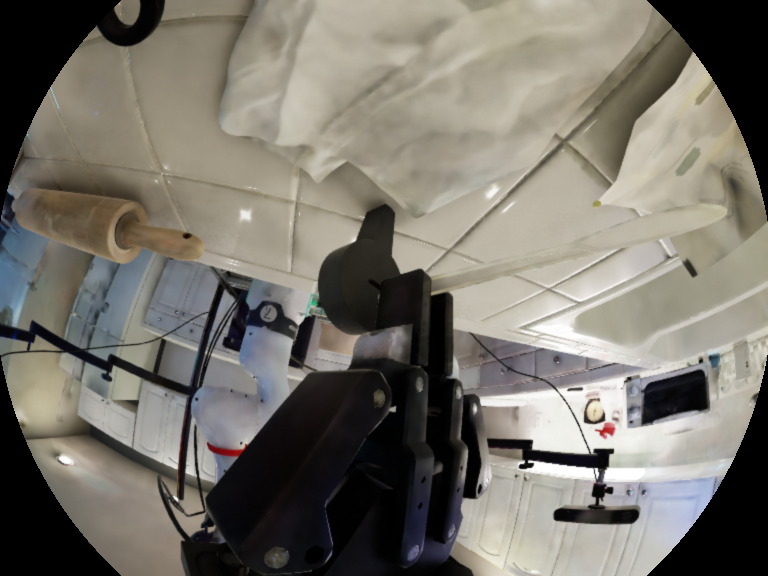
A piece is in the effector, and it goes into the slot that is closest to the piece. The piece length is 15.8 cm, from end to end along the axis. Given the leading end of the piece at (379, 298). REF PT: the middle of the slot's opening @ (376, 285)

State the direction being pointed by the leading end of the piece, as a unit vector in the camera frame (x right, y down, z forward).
[-0.76, 0.20, 0.62]

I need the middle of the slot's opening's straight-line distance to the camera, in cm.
13.3 cm

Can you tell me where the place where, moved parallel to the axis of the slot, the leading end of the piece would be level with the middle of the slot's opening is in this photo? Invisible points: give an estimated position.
(375, 299)

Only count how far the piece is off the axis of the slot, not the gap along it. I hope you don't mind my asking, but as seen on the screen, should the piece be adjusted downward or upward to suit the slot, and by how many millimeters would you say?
Upward, 6.9 mm

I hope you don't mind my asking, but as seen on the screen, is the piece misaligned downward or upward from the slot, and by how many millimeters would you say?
Downward, 6.9 mm

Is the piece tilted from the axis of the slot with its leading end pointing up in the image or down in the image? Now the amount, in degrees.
down, 1.5°
